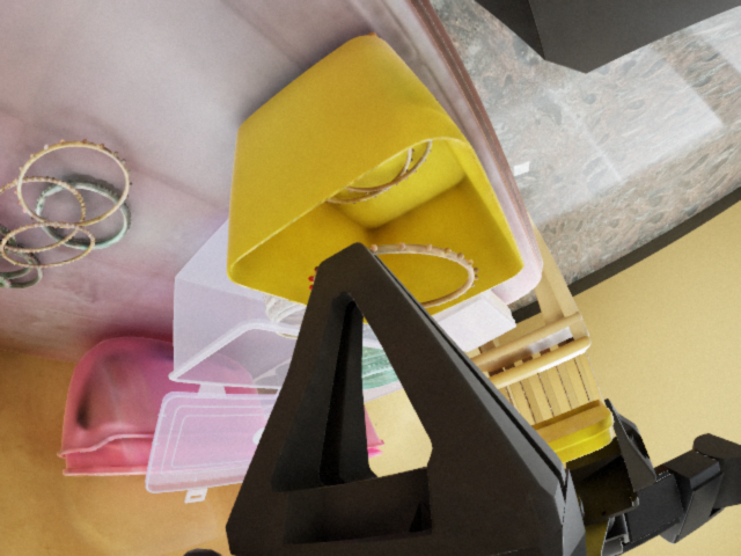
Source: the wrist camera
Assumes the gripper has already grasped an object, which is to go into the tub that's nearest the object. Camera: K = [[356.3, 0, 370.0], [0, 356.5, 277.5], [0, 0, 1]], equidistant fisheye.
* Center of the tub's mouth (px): (412, 272)
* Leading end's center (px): (393, 281)
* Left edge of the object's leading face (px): (314, 290)
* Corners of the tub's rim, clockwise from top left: (215, 276), (453, 121), (524, 270), (395, 330)
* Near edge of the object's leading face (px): (377, 241)
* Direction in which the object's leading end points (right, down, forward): [-0.03, -0.92, 0.39]
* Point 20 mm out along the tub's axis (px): (429, 319)
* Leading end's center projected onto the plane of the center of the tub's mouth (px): (387, 261)
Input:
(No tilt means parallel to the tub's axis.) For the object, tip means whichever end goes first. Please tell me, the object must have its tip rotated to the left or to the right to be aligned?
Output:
To the left.
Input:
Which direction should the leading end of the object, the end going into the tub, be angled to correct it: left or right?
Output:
left
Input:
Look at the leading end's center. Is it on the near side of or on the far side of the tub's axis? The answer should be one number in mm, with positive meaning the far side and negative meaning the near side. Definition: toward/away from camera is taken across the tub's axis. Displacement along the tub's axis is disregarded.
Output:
-16.1
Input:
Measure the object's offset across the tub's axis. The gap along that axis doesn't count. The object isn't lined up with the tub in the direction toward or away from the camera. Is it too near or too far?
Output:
Too near
